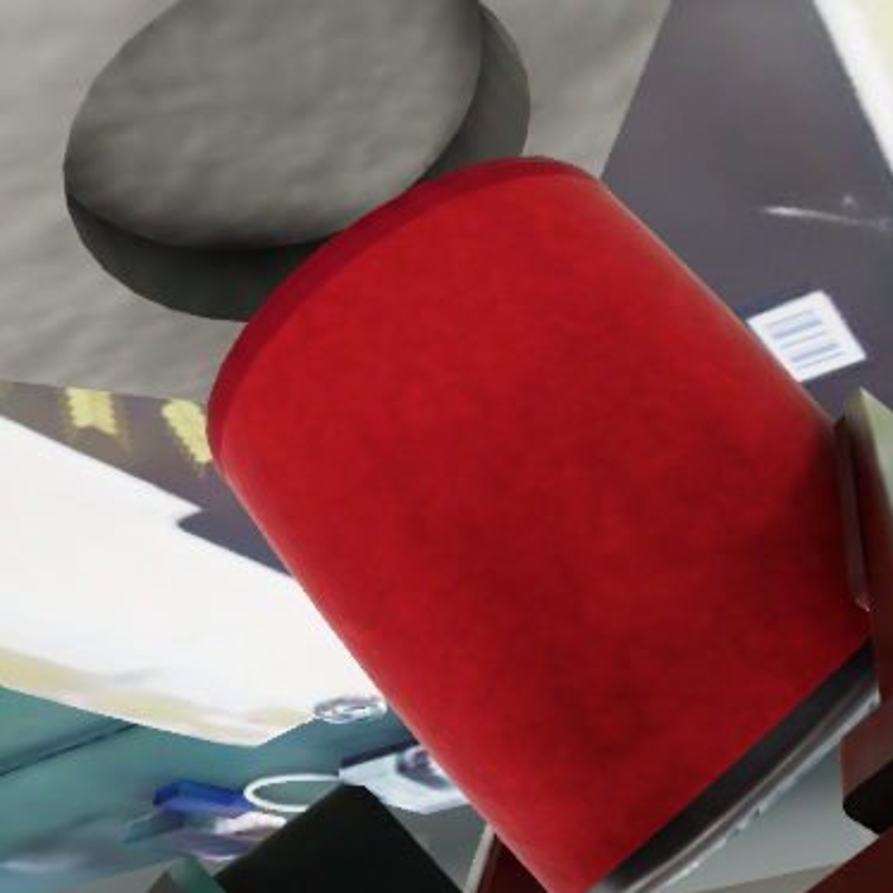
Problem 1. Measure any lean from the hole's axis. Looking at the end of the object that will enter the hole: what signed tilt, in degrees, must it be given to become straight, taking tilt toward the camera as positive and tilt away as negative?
-5.7°

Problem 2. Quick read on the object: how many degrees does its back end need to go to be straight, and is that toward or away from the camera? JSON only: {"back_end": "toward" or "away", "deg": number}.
{"back_end": "toward", "deg": 5.7}

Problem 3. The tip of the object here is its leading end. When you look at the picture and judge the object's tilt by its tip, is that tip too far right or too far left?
The tip is too far left.
